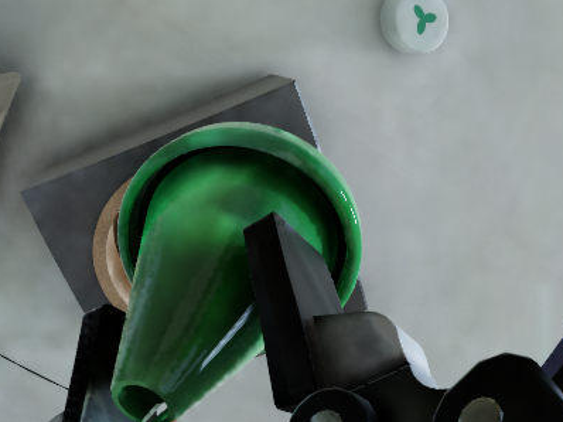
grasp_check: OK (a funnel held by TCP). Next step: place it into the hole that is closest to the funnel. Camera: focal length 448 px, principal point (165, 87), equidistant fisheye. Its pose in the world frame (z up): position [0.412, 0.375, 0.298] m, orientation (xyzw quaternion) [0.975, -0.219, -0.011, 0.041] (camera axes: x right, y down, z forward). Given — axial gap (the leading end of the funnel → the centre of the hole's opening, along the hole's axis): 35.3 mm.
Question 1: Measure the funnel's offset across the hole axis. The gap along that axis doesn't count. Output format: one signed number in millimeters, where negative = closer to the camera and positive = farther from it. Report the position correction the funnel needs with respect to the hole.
20
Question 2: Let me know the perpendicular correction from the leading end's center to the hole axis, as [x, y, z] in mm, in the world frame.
[-17.8, -17.0, 0.0]
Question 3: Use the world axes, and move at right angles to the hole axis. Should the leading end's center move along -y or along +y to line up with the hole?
-y
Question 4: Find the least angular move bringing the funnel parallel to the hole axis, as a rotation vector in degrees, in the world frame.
[8, 20, 0]
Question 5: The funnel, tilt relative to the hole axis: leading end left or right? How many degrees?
21 deg right
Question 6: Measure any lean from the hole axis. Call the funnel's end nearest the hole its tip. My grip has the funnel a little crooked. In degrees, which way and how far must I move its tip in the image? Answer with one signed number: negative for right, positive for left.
21°
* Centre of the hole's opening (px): (199, 257)
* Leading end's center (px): (239, 239)
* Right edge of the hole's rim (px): (289, 232)
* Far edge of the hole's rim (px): (218, 328)
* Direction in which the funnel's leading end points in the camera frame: [0.37, -0.10, 0.93]
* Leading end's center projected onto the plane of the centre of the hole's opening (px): (224, 200)
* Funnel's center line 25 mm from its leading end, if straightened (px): (255, 281)
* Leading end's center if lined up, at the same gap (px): (207, 306)
